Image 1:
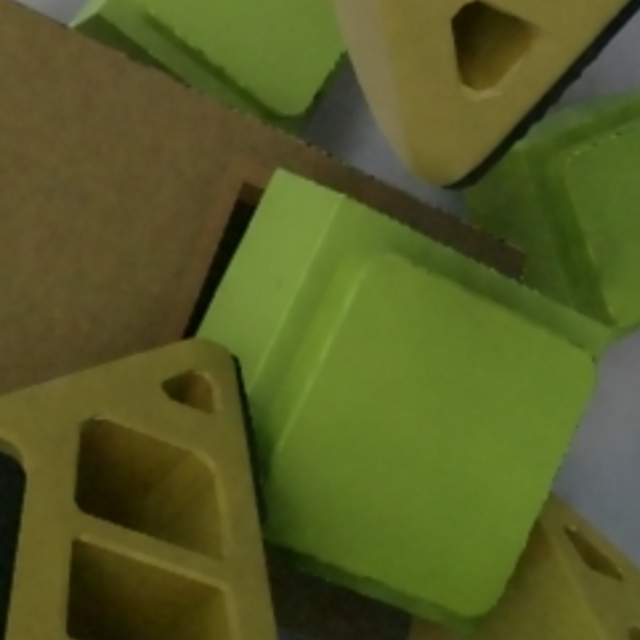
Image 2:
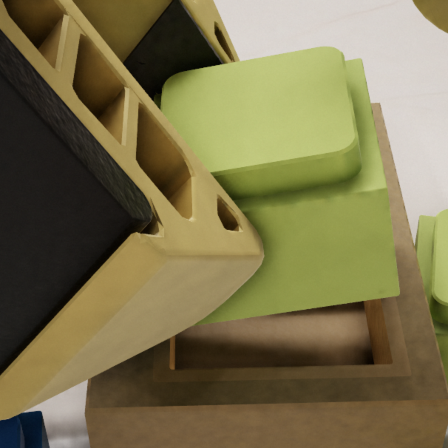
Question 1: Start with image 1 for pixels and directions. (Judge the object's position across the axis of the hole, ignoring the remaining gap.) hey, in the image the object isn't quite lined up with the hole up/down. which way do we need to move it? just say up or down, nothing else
down
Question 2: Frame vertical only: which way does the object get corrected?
Toward the bottom
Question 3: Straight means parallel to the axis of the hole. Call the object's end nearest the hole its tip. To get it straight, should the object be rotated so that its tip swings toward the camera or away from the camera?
Toward the camera
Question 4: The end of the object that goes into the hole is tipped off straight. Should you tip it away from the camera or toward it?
toward
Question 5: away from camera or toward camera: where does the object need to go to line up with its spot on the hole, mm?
away from camera, 1.6 mm
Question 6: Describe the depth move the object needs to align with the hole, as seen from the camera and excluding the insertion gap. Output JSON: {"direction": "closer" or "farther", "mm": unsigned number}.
{"direction": "farther", "mm": 1.6}
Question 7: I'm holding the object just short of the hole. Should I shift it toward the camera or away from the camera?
I should shift it away from the camera.
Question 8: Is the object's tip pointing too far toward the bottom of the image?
No
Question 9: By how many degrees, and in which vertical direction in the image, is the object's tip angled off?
11° up
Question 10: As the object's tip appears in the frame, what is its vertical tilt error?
Tip tilted up
